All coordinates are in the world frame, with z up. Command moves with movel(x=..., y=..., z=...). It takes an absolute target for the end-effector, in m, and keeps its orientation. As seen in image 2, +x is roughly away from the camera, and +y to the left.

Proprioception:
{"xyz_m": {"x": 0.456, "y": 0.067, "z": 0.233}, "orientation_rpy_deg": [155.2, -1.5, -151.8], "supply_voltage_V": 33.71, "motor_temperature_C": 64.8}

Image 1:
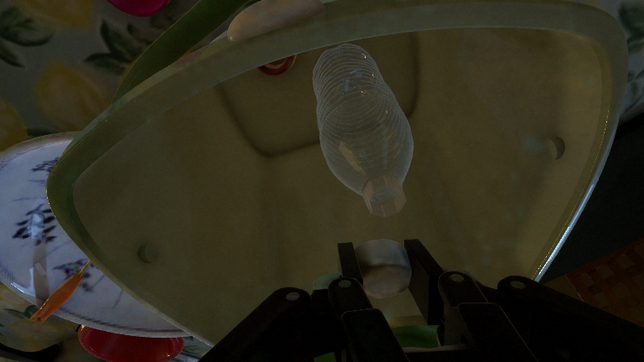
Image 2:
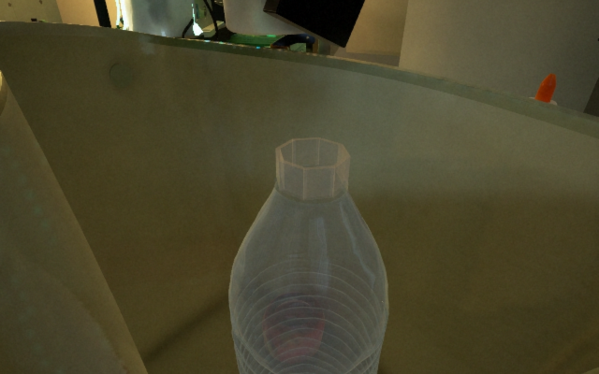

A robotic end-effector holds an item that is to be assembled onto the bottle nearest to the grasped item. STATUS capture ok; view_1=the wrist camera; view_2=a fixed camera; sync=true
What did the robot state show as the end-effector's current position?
{"x": 0.456, "y": 0.067, "z": 0.233}
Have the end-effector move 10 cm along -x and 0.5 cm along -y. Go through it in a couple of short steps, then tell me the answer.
Now at {"x": 0.456, "y": 0.067, "z": 0.233}
Move by {"x": -0.100, "y": -0.005, "z": 0.000}
x: 0.456 - 0.100 = 0.356
y: 0.067 - 0.005 = 0.062
z: 0.233 + 0.000 = 0.233
So: movel(x=0.356, y=0.062, z=0.233)
